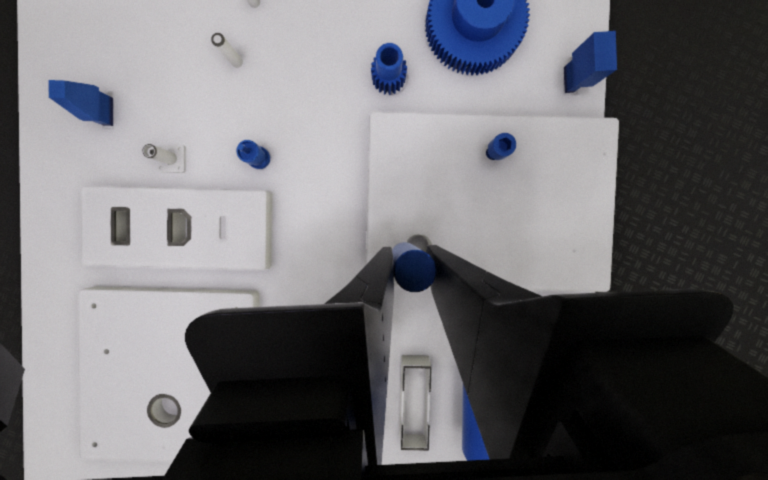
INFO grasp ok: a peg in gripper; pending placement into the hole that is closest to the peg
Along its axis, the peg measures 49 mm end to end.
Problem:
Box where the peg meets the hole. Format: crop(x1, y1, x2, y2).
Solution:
crop(330, 190, 430, 290)
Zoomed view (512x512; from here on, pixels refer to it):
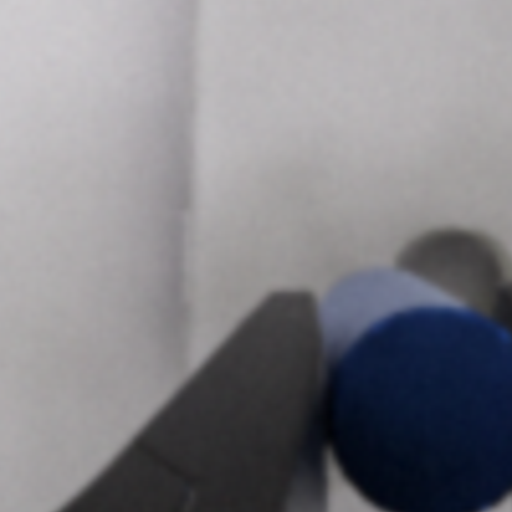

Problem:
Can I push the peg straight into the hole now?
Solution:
No. Move the peg 9.7 mm right and 3.9 mm up in the image. Then guide it straight in.

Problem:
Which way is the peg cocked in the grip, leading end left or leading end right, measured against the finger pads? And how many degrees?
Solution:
1° right
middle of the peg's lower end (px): [381, 339]
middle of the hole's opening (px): [454, 297]
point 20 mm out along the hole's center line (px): [481, 309]
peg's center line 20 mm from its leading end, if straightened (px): [398, 358]
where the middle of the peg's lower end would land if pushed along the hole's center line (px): [373, 330]
